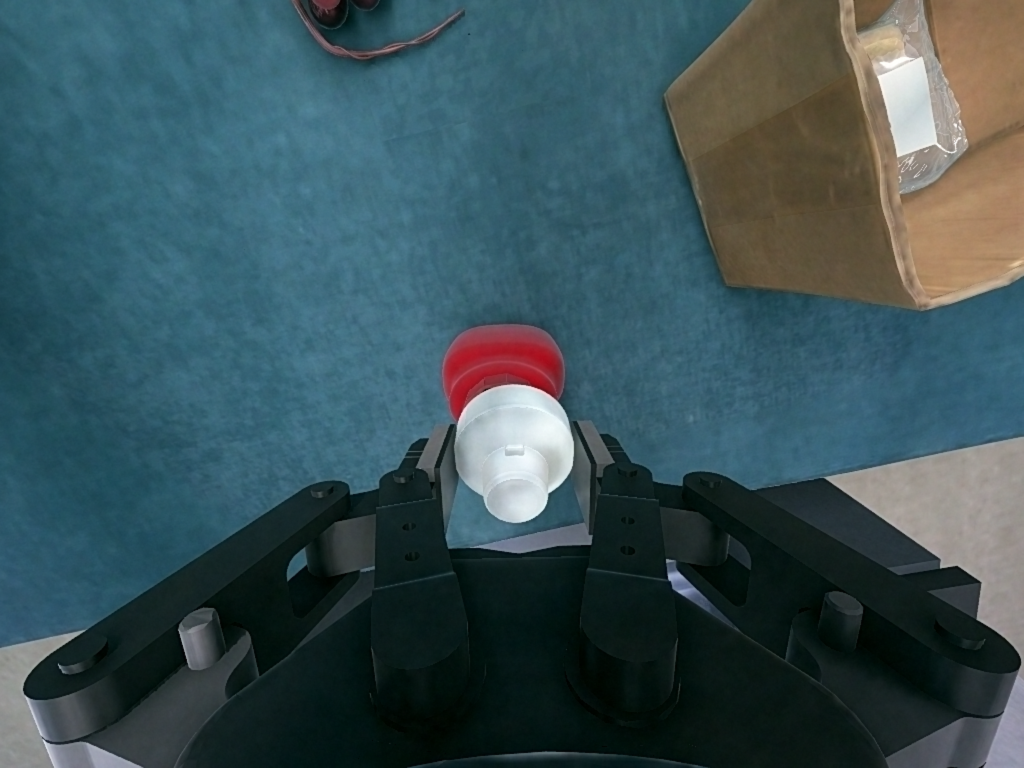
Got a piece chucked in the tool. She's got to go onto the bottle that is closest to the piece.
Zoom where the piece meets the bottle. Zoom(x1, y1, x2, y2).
zoom(400, 340, 630, 570)
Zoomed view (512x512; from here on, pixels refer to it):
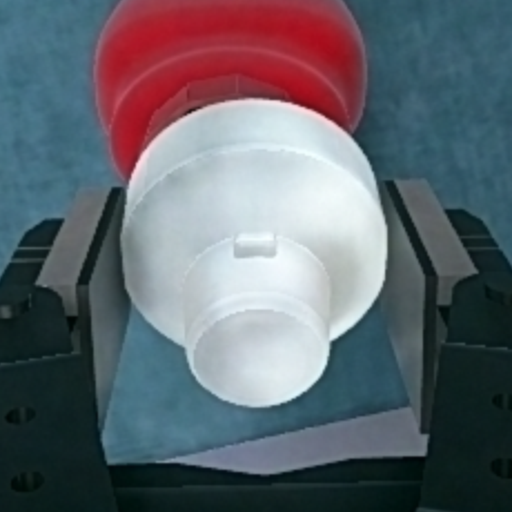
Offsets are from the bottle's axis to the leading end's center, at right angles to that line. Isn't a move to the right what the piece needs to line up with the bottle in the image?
No
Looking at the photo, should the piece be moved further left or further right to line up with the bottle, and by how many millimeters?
Further left, 4 mm
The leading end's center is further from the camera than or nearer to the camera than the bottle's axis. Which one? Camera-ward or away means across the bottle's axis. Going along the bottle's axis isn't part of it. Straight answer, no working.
Nearer
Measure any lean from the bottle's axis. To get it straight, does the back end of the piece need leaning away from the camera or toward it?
Toward the camera
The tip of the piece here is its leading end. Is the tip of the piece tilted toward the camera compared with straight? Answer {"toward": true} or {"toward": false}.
{"toward": true}
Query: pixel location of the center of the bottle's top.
(230, 186)
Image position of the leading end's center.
(252, 206)
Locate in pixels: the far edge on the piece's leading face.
(253, 304)
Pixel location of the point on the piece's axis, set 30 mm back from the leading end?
(257, 331)
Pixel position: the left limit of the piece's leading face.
(127, 209)
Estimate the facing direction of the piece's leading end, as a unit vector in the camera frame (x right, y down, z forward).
[-0.02, -0.48, 0.88]
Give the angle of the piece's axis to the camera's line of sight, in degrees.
35 degrees
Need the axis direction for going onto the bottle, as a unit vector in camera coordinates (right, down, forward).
[-0.02, -0.28, 0.96]
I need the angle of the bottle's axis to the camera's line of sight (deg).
21 degrees
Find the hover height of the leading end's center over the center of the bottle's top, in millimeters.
17 mm
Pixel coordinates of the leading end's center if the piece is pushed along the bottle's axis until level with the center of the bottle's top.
(250, 170)
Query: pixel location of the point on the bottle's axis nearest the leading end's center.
(230, 224)
